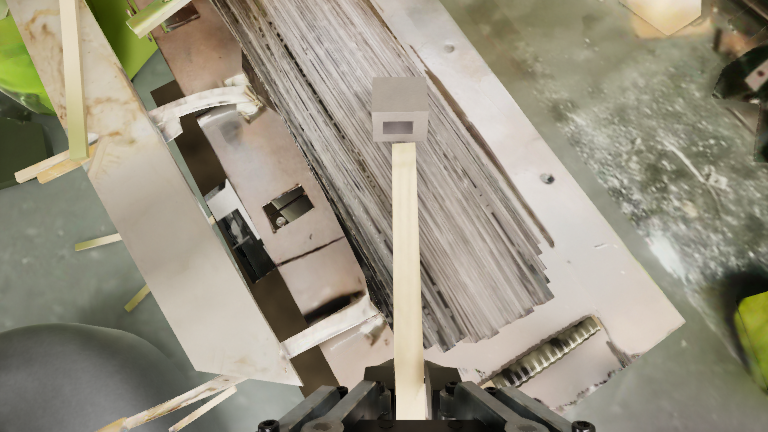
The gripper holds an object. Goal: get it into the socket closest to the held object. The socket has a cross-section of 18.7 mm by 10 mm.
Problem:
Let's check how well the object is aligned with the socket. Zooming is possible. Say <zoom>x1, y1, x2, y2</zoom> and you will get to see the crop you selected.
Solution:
<zoom>350, 80, 490, 220</zoom>
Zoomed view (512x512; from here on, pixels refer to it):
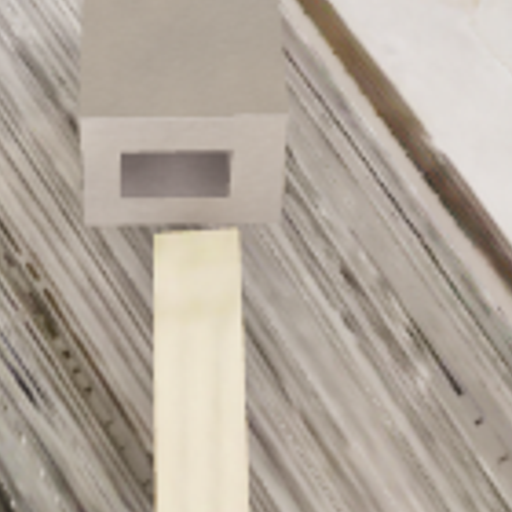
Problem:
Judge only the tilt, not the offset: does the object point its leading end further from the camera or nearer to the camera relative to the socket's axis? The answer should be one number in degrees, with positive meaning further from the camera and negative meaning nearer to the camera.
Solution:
-12.5
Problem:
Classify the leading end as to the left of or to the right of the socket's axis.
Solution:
Right
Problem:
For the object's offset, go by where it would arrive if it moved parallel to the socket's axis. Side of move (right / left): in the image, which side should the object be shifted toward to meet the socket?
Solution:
Left
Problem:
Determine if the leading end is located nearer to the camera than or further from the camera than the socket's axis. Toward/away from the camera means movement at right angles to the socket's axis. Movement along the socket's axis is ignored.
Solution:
Further
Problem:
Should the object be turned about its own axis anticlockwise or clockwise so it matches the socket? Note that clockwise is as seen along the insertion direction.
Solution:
Clockwise
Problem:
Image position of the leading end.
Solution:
(196, 240)
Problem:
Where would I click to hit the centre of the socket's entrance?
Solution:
(175, 174)
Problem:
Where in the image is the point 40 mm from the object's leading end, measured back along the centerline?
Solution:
(200, 450)
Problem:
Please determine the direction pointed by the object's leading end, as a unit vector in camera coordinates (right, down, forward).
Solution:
[0.00, -0.90, 0.43]
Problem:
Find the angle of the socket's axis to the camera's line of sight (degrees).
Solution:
41.0°
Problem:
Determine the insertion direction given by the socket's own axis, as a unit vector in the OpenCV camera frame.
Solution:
[0.00, -0.79, 0.61]
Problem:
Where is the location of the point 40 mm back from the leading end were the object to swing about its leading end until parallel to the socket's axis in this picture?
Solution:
(202, 419)
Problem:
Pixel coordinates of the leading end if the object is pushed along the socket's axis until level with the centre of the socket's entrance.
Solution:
(196, 229)
